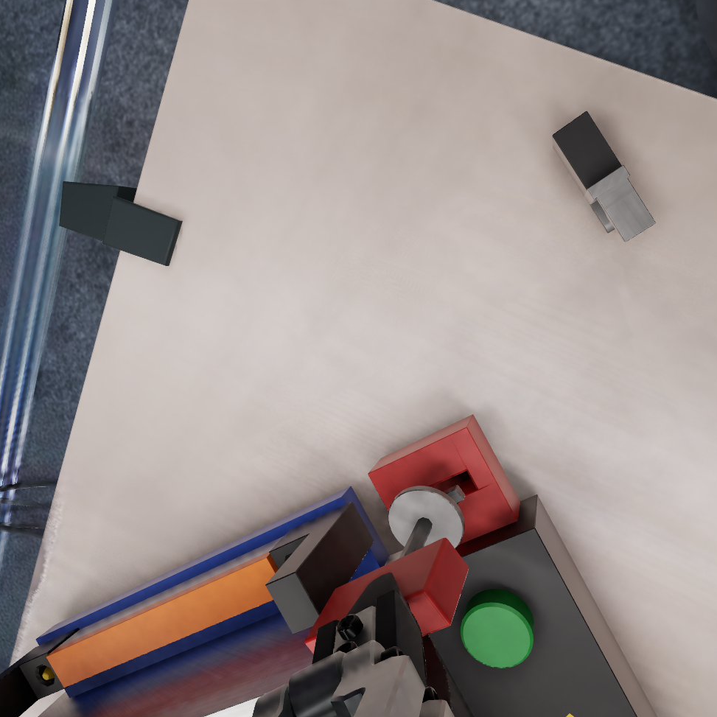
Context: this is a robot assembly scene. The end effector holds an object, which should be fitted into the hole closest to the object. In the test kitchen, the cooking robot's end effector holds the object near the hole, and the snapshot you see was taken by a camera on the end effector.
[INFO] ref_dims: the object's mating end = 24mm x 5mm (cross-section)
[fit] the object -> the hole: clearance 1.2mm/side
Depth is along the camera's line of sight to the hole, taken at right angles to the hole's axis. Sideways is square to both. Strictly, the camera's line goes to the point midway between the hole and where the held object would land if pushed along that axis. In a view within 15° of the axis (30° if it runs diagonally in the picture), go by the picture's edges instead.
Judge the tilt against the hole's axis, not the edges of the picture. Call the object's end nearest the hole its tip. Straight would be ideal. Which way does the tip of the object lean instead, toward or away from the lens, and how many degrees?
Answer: Toward the lens, 10.4°

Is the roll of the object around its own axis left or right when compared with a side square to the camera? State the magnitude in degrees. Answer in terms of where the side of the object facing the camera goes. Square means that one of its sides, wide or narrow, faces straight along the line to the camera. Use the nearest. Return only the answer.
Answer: right, 32.1°

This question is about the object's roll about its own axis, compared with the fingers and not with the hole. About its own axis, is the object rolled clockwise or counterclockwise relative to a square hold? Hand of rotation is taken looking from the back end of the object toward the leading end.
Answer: counterclockwise
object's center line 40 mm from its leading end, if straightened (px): (411, 551)
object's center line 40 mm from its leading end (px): (403, 570)
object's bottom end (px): (435, 500)

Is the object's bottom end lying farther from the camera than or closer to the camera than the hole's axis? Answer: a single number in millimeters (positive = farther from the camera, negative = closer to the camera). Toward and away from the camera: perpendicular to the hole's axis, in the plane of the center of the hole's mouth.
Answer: 0.2

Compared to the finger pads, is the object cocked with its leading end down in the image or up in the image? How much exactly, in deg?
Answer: down, 0.1°
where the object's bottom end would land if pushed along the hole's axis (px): (438, 494)
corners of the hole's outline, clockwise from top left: (402, 499), (466, 470), (477, 489), (412, 517)
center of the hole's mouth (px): (439, 494)
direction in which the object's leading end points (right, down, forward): [0.33, -0.35, 0.88]

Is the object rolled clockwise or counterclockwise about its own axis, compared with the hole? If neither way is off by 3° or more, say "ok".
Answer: counterclockwise
